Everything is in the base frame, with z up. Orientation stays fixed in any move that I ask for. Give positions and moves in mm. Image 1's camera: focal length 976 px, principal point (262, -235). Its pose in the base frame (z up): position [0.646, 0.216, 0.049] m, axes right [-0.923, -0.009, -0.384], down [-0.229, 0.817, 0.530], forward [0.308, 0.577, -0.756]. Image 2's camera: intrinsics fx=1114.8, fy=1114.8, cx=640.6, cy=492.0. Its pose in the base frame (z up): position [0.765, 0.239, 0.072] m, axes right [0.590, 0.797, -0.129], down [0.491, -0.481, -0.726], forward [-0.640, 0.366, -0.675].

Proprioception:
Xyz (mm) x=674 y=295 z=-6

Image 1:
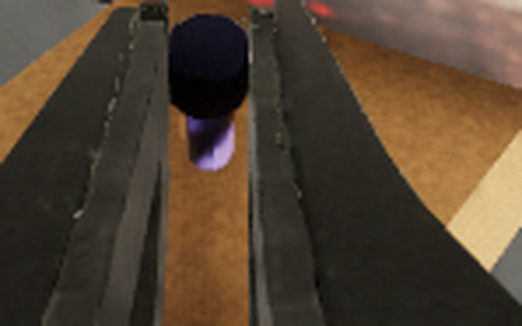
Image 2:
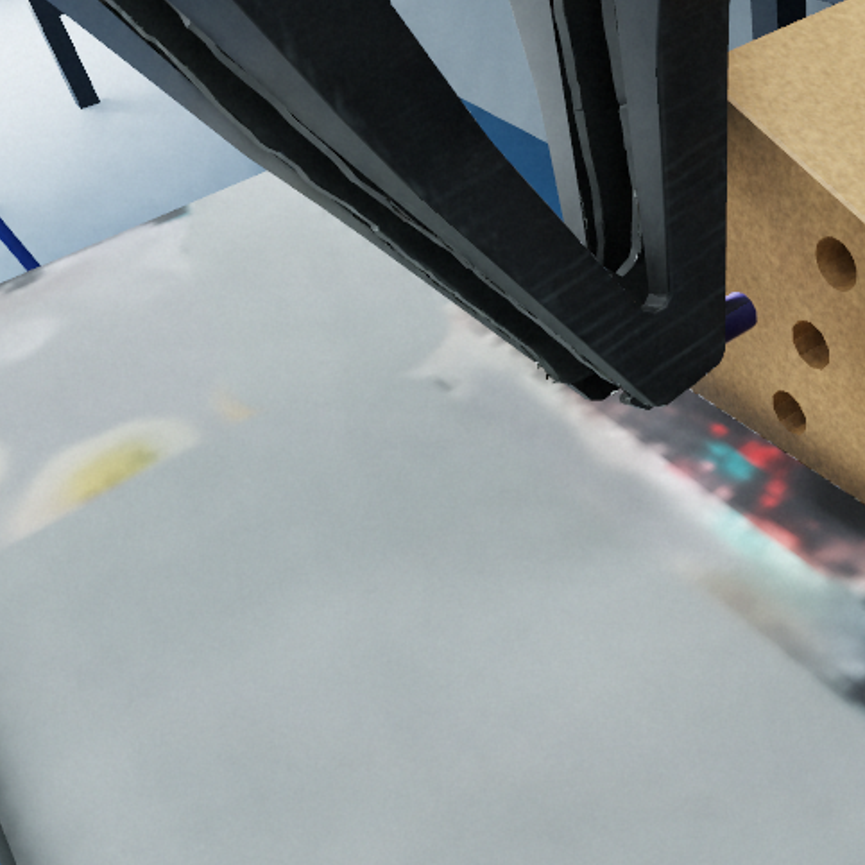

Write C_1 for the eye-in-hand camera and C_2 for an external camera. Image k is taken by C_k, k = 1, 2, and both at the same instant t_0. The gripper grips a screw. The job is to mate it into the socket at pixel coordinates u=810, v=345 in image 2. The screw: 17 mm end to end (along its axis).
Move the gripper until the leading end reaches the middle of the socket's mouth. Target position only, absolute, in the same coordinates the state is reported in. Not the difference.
x=678 y=302 z=-13
